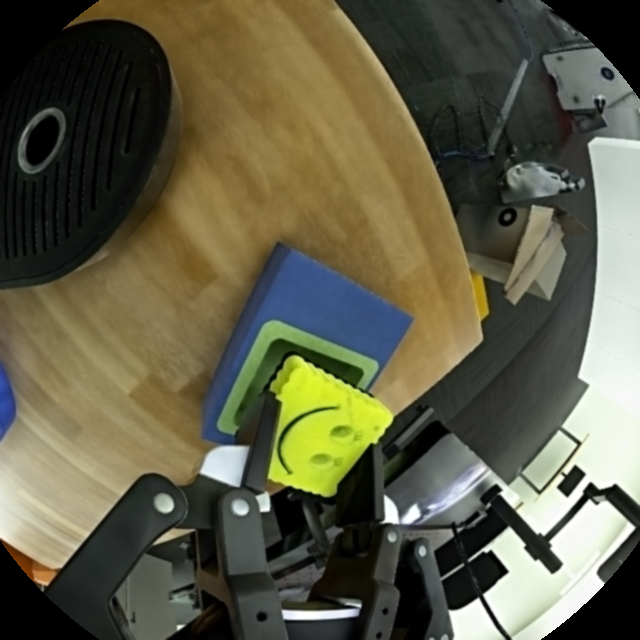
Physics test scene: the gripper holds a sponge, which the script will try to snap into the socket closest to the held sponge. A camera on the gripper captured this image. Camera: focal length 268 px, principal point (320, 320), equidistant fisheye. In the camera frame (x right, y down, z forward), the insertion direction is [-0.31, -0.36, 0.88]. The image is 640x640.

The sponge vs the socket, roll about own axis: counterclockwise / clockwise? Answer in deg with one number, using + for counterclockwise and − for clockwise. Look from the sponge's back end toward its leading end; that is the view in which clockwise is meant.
-7
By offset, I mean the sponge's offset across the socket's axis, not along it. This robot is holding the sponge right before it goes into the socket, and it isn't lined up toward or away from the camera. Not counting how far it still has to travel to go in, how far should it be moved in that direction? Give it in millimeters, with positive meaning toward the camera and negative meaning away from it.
+5.0 mm
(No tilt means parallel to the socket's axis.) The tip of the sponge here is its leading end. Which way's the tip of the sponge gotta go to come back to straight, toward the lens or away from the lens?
Toward
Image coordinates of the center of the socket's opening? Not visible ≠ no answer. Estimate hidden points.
(299, 398)
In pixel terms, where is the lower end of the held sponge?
(305, 418)
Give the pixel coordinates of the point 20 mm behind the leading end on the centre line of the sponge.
(316, 442)
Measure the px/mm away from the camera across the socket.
1.6
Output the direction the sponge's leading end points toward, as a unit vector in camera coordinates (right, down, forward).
[-0.26, -0.16, 0.95]
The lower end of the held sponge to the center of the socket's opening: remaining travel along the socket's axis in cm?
0.92 cm
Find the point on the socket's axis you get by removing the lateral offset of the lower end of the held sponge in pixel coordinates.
(304, 410)
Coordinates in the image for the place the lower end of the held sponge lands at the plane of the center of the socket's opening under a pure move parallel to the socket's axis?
(300, 406)
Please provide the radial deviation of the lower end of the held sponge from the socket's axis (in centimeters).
0.50 cm
